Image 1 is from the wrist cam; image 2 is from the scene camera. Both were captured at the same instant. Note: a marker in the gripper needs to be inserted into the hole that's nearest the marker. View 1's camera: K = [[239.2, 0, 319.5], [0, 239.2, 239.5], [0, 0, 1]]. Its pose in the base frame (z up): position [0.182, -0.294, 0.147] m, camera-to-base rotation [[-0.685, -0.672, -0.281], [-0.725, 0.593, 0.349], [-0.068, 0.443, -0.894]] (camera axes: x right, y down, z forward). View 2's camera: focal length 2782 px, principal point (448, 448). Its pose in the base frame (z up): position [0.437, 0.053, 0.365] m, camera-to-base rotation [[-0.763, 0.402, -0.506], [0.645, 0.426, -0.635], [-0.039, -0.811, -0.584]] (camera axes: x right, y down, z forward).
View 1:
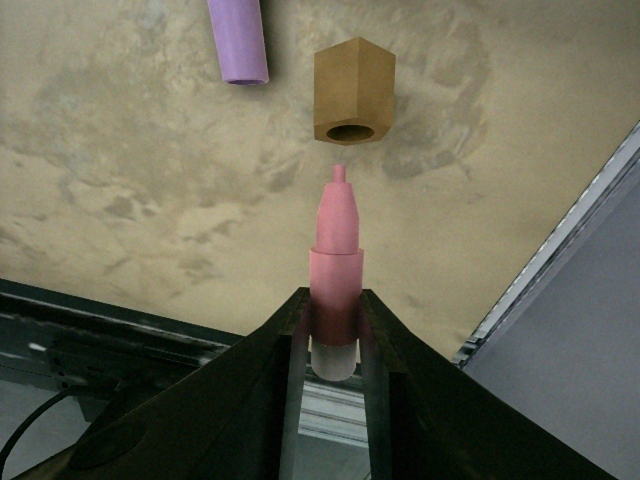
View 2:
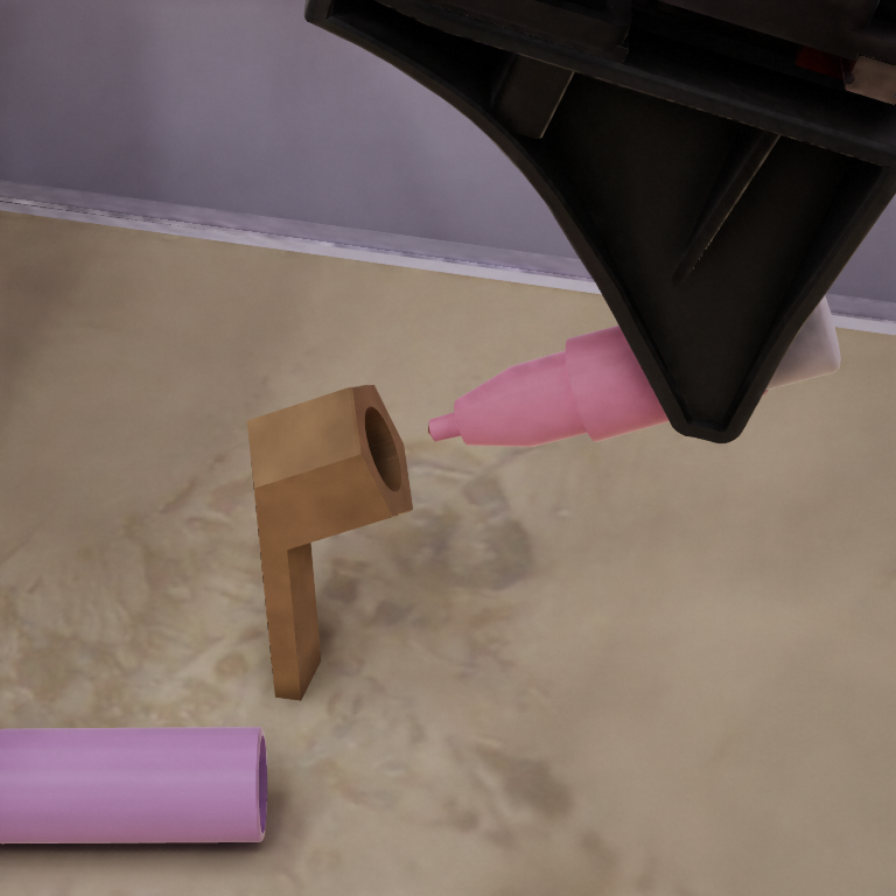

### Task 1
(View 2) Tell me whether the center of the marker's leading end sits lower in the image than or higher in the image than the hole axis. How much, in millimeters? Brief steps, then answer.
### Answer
Leading end at (427, 431), hole at (383, 449)
Gap along the axis ≈ 10.8 mm
Pushed straight in, it lands at (375, 448)
Its miss has a component of 2.8 px toward the top of the picture
Scale that way ≈ 5.22 px/mm
Offset = 2.8 / 5.22 = 0.5 mm
So: higher, 0.5 mm
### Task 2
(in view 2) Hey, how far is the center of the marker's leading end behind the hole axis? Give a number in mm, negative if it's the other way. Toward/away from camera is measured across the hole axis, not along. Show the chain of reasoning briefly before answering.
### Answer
View 2: leading end at (427, 431), hole at (383, 449)
View 1: leading end at (339, 163), hole at (350, 134)
Let g be the gap along the axis, d the offset away from view 2's camera, and s the offset downward in view 2
s ≈ -0.5 mm
In view 2 it looks 9.1 mm out along the axis: 0.96 g + 0.29 d = 9.1
In view 1 it looks -3.4 mm across the axis (right is positive): 0.82 d - 0.58 s = -3.4
Solving: g = 10.8 mm, d = -4.5 mm
So: -4.5
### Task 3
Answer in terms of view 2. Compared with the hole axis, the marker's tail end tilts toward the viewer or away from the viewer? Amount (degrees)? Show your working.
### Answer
Leading end at (427, 431)
50 mm back along its center line: (679, 363)
If it were straight, that would be at (675, 352)
The difference has a component of 0.9 px away from the viewer
At about 0.96 px/mm, that's 0.9 / 0.96 = 0.9 mm
Its tail end leans asin(0.9 / 50) = 1° that way, so its leading end points toward the viewer
So: away, 1 degree
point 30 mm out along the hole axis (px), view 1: (347, 217)
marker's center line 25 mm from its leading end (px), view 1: (337, 233)
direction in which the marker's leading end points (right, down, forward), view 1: [0.02, -0.99, -0.15]
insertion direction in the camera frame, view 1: [0.02, -1.00, -0.10]
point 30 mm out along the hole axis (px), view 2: (527, 403)
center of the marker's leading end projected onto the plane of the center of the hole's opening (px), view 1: (340, 131)
